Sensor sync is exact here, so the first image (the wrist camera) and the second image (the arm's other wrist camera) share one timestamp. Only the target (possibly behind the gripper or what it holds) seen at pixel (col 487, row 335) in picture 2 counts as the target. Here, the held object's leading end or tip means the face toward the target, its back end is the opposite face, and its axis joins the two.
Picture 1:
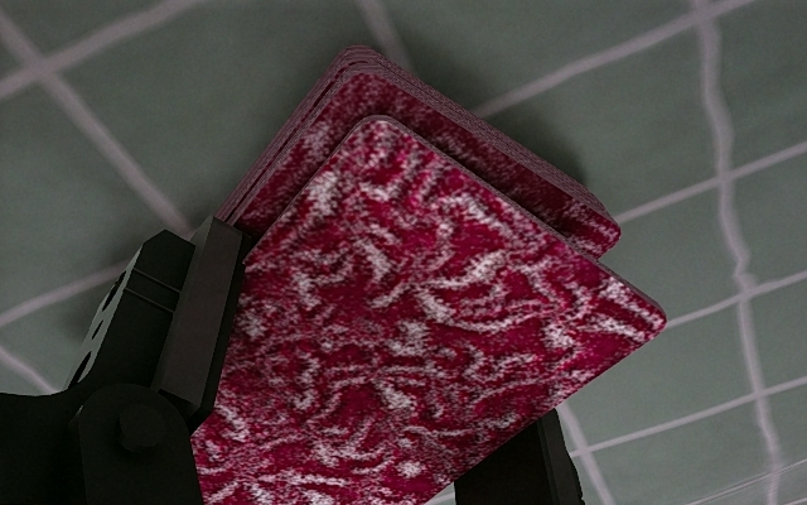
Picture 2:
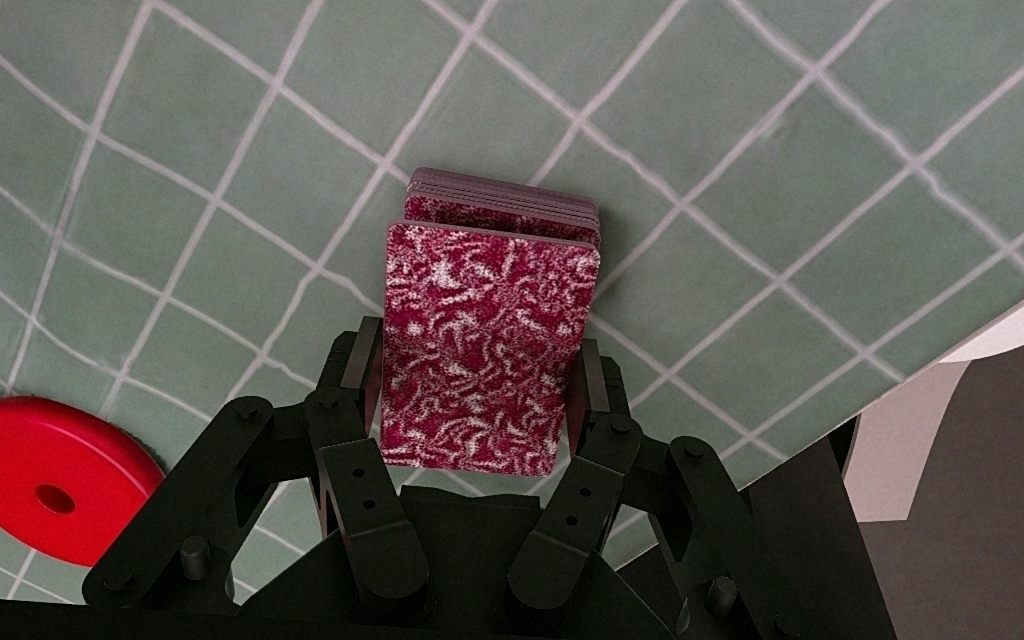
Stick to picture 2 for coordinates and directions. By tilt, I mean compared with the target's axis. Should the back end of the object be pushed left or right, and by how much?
Left, 8°
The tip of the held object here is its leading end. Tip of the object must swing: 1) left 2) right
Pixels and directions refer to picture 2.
2
